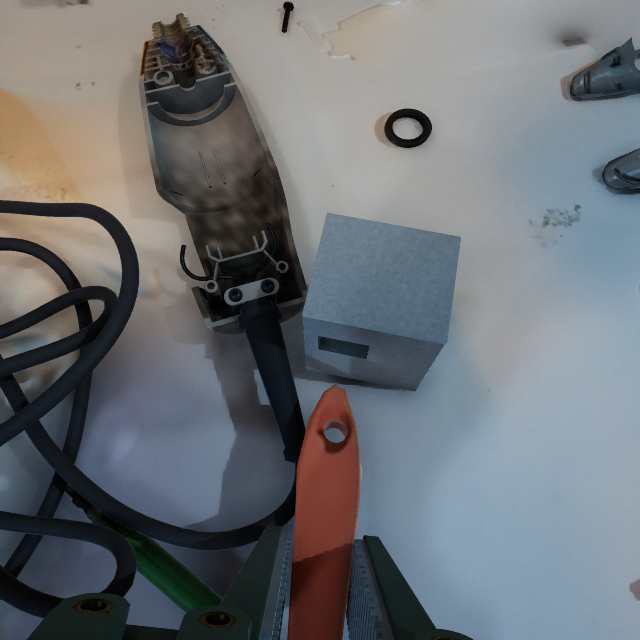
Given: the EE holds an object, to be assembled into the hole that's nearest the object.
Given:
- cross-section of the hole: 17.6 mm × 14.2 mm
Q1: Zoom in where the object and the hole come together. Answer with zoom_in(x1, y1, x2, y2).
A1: zoom_in(170, 270, 470, 570)
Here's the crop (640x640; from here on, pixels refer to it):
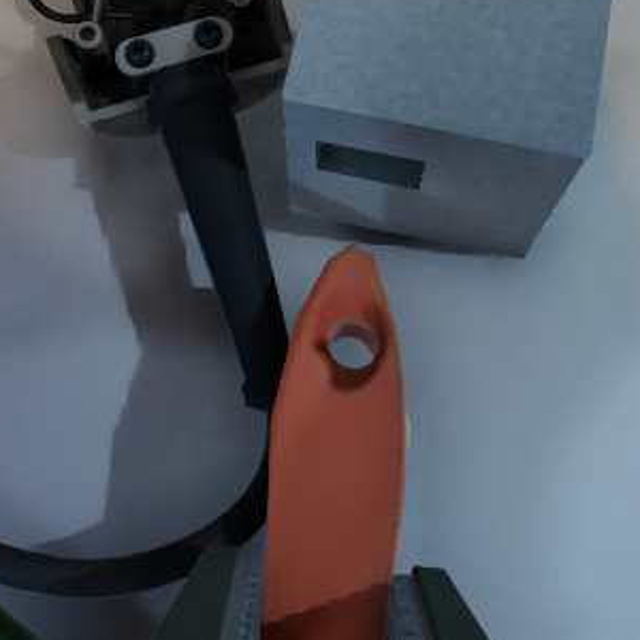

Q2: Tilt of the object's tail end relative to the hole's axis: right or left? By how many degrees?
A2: 4° right

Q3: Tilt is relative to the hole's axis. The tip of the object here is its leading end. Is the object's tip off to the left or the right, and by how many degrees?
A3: The left, 4°

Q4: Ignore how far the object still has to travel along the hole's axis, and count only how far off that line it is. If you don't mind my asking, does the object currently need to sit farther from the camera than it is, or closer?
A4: closer

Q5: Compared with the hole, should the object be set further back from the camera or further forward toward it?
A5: Further forward
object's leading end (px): [354, 258]
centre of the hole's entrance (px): [369, 165]
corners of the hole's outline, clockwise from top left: [315, 139], [426, 162], [419, 190], [315, 169]
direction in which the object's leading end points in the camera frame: [0.13, -0.89, 0.44]
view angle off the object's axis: 71°
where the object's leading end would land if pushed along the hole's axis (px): [372, 173]
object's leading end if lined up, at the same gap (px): [351, 252]
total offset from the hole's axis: 0.003 m
